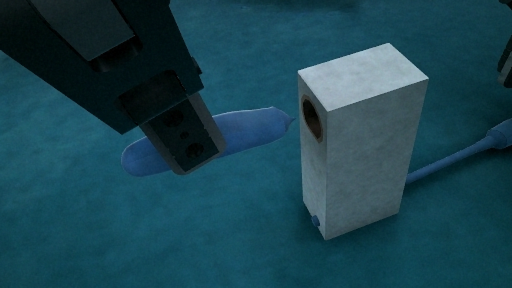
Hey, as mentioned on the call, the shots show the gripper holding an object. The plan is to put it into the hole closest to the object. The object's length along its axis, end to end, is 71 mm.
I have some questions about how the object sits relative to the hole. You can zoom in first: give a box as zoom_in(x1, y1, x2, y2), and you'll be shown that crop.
zoom_in(200, 40, 350, 190)
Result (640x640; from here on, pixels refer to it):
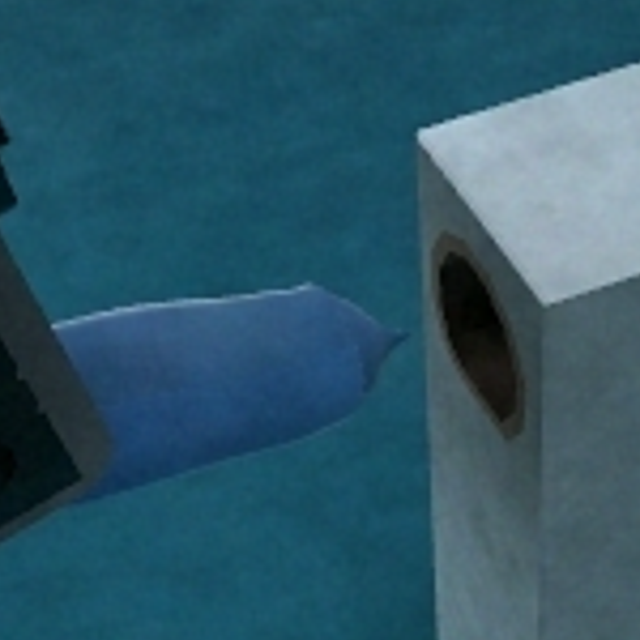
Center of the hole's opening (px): (476, 338)
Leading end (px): (412, 333)
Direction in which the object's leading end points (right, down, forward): [0.94, -0.23, 0.25]
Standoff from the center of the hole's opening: 0.72 cm
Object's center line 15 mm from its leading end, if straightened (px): (267, 380)
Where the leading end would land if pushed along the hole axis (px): (480, 311)

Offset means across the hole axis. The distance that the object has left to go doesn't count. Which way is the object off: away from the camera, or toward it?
toward

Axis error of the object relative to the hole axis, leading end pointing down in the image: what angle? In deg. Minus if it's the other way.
+4.3

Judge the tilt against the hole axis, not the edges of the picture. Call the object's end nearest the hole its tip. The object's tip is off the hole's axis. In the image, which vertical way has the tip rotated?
Down

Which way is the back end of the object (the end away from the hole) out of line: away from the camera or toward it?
Toward it

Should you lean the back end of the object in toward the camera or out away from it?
away

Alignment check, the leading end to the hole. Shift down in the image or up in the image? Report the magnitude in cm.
0.24 cm down

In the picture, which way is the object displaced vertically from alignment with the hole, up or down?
Up
